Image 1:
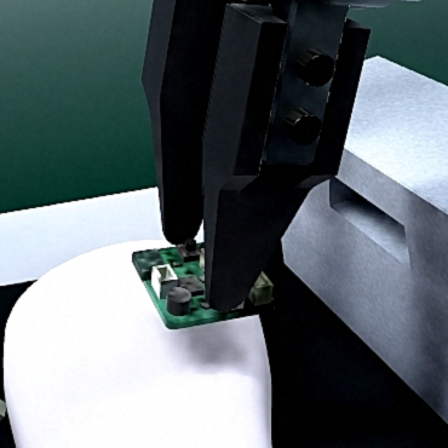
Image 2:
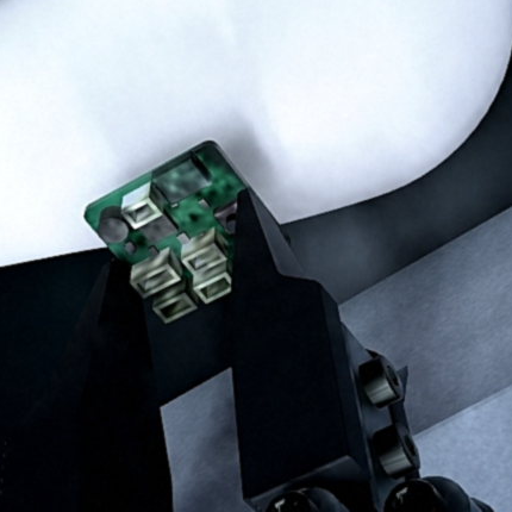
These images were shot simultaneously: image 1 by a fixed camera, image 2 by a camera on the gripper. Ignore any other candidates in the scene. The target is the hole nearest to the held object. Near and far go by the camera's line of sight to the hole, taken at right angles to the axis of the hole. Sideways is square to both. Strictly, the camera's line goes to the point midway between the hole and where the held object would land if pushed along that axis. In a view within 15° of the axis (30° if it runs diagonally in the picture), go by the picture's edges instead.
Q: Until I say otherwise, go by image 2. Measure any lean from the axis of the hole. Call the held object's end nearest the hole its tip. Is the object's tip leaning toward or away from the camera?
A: It's leaning away from the camera.
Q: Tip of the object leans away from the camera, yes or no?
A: Yes
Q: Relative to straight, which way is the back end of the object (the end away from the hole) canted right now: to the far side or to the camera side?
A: Camera side
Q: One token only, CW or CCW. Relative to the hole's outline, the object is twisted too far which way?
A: CW
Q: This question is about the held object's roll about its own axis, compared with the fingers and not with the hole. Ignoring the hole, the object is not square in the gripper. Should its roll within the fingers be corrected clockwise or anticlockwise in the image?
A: Anticlockwise
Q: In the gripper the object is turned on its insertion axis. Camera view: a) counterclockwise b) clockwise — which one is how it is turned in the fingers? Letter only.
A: b
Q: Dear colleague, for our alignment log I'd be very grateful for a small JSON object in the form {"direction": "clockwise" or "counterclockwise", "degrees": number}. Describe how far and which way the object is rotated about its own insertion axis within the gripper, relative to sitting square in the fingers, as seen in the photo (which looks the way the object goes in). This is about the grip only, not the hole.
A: {"direction": "clockwise", "degrees": 2}
